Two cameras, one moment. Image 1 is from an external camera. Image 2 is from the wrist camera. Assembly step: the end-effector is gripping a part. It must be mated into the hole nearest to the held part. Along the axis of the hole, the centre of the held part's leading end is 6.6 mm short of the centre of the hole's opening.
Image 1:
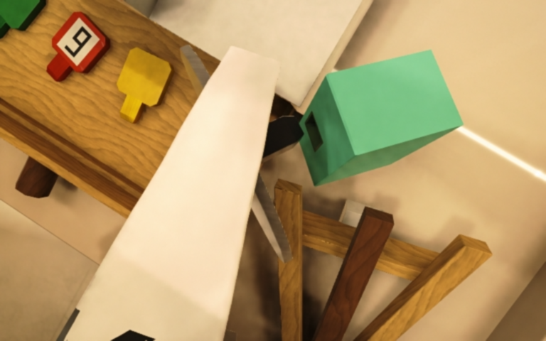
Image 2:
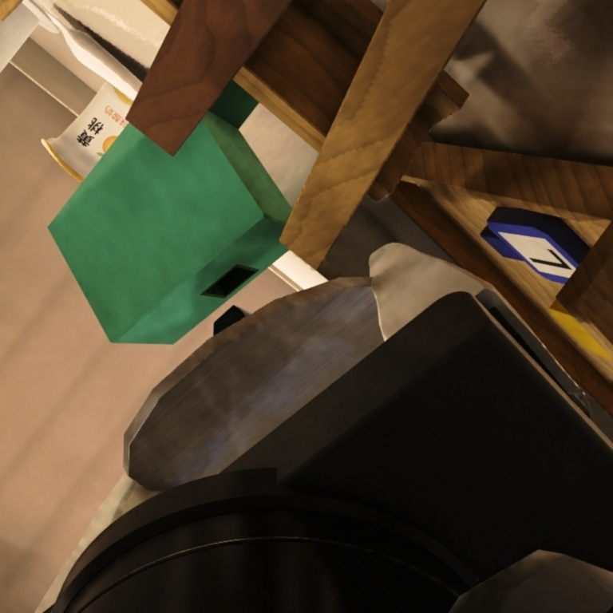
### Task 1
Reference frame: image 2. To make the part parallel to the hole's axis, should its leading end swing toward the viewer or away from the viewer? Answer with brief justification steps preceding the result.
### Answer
Leading end at (230, 316)
20 mm back along its center line: (268, 377)
If it were straight, that would be at (270, 382)
The difference has a component of 3.3 px toward the viewer
At about 0.9 px/mm, that's 3.3 / 0.9 = 3.7 mm
Its tail end leans asin(3.7 / 20) = 11° that way, so its leading end points away from the viewer
Final answer: Toward
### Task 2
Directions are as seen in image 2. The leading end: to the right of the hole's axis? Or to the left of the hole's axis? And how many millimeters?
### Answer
Left, 4.5 mm
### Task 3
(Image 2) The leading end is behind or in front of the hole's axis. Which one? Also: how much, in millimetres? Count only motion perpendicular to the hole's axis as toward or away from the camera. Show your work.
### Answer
Image 2: leading end at (230, 316), hole at (230, 282)
Image 1: leading end at (298, 127), hole at (313, 132)
Let g be the gap along the axis, d the offset away from image 2's camera, and s the offset to the right in image 2
s ≈ -4.5 mm
In image 2 it looks 7.4 mm out along the axis: 0.93 g + 0.36 d = 7.4
In image 1 it looks -2.9 mm across the axis (down is positive): -0.99 d - 0.12 s = -2.9
Solving: g = 6.6 mm, d = 3.5 mm
Final answer: Behind, 3.5 mm
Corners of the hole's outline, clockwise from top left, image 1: (312, 113), (321, 141), (314, 149), (305, 124)
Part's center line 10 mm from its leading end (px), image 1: (273, 139)
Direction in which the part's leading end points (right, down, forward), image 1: [0.89, -0.44, 0.14]
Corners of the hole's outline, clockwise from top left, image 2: (204, 292), (235, 266), (255, 271), (225, 296)
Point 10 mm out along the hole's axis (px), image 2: (250, 314)
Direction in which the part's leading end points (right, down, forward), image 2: [-0.51, -0.73, 0.45]
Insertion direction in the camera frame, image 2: [-0.52, -0.81, 0.28]
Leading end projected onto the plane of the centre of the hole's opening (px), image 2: (217, 295)
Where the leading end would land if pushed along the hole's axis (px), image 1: (315, 123)
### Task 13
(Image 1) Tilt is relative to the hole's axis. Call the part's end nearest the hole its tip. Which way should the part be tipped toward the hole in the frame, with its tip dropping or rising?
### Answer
dropping
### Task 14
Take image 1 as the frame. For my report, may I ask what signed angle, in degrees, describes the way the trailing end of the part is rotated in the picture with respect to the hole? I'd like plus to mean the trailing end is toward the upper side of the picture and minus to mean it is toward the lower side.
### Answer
-11°
